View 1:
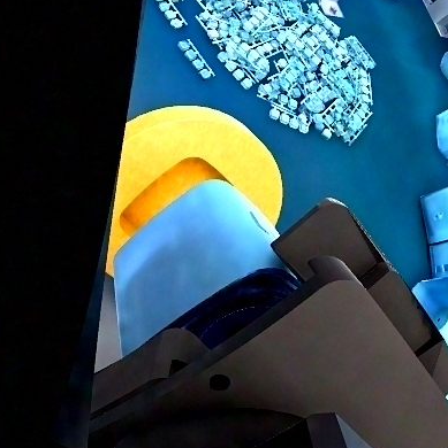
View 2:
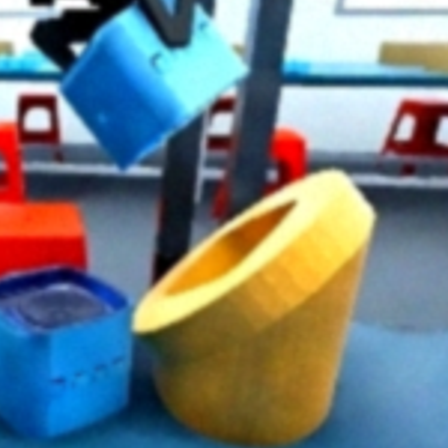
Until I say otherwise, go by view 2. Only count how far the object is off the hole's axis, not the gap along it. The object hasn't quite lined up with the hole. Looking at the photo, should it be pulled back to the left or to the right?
It should be pulled back to the left.
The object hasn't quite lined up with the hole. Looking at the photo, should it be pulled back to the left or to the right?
It should be pulled back to the left.
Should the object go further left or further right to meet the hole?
left
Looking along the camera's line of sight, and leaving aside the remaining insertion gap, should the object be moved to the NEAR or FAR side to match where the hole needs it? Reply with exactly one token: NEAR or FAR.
NEAR
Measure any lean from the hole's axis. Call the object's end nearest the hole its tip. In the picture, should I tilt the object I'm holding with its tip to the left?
No
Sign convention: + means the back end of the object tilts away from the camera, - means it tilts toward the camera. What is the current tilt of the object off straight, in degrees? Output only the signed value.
+1.6
